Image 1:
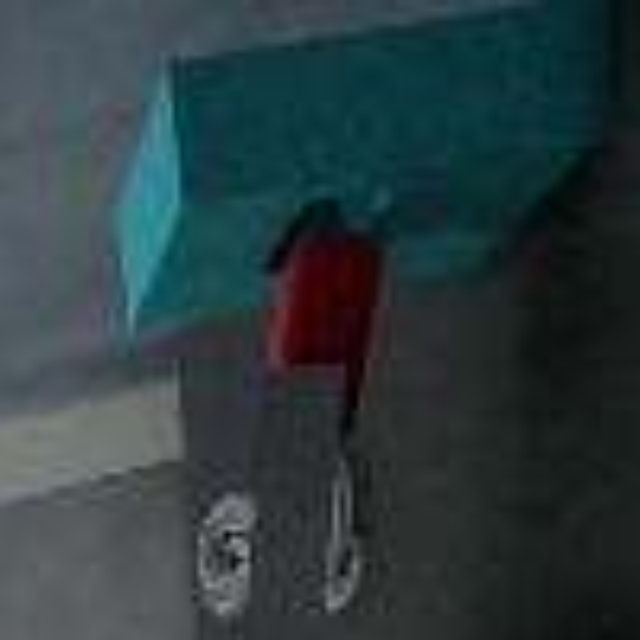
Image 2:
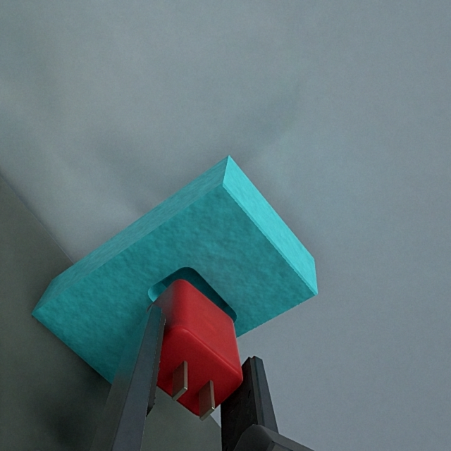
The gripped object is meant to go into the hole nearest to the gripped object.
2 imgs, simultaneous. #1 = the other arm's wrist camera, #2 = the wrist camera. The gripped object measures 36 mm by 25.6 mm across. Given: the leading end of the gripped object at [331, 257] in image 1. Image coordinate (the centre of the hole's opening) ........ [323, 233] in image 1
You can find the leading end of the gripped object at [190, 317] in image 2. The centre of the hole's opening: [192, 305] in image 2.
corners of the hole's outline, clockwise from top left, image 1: [301, 202], [397, 186], [343, 260], [257, 275]
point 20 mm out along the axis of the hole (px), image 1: [328, 316]
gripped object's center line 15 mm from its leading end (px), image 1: [321, 321]
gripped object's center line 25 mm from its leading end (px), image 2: [190, 345]
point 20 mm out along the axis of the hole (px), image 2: [186, 334]
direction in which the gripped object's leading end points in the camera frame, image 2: [-0.07, -0.30, 0.95]
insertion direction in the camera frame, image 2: [0.09, -0.50, 0.86]
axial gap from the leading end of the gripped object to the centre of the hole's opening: 6.4 mm
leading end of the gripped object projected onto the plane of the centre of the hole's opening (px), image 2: [192, 308]
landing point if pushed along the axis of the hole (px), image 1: [329, 230]
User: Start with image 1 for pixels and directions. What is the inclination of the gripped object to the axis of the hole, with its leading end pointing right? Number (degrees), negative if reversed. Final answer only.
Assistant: 15
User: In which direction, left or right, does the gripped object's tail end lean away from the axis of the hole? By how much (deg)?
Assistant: 15° left
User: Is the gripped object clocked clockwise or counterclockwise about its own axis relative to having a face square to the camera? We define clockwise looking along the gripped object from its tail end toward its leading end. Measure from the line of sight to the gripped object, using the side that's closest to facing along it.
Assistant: clockwise
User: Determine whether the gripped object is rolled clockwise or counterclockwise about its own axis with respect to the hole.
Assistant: counterclockwise
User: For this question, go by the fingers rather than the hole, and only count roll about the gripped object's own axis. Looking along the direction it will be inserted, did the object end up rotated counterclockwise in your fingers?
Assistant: No
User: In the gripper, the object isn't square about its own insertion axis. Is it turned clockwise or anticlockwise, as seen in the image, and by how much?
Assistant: clockwise, 12°
